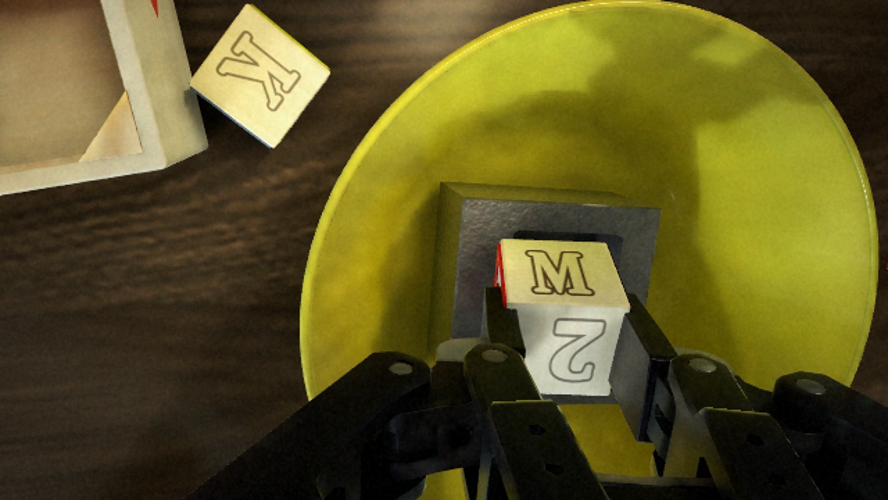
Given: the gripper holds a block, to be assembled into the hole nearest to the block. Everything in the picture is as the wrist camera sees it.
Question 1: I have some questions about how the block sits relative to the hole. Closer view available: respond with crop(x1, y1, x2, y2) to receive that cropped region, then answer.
crop(370, 90, 740, 460)
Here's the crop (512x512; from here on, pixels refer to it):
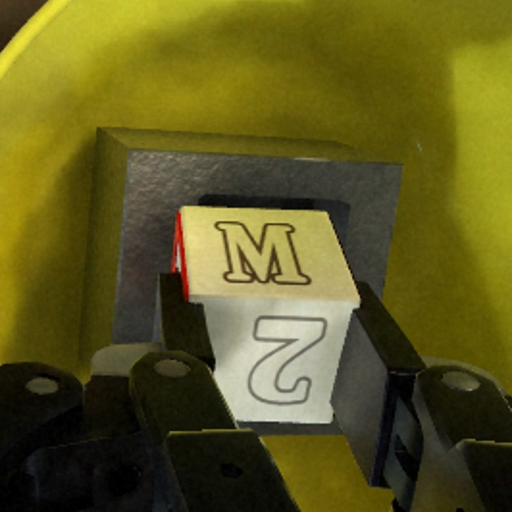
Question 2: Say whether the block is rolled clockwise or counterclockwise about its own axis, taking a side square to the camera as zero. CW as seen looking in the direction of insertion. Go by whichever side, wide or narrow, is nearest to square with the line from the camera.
clockwise
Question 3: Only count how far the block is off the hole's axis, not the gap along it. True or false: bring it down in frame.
True
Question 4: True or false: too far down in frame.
False
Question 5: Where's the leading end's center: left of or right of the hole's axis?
left
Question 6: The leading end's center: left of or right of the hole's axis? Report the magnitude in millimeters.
left, 10.3 mm
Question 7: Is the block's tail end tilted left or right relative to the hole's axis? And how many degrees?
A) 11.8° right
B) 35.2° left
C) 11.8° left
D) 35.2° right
C
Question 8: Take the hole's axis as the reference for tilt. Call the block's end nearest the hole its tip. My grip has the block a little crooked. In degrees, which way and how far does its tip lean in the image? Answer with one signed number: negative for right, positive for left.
-11.8°
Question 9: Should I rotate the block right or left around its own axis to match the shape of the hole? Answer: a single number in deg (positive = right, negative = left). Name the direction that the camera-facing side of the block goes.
+4.7
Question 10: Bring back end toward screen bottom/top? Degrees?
Toward screen top, 17.1°
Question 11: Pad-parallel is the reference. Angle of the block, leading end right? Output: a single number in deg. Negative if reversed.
+0.2
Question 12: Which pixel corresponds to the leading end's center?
(244, 267)
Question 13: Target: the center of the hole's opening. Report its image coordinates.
(266, 272)
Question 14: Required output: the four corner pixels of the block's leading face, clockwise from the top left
(176, 204), (330, 209), (308, 325), (165, 320)
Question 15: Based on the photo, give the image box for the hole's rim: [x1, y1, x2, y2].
[181, 193, 351, 345]
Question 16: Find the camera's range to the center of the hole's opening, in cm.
20.3 cm
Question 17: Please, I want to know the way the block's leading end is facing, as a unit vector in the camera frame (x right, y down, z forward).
[0.02, -0.51, 0.86]
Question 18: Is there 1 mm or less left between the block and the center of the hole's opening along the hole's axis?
no
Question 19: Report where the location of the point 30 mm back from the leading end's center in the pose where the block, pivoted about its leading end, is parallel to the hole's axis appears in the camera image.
(303, 314)
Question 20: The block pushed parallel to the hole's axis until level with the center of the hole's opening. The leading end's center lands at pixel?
(224, 251)
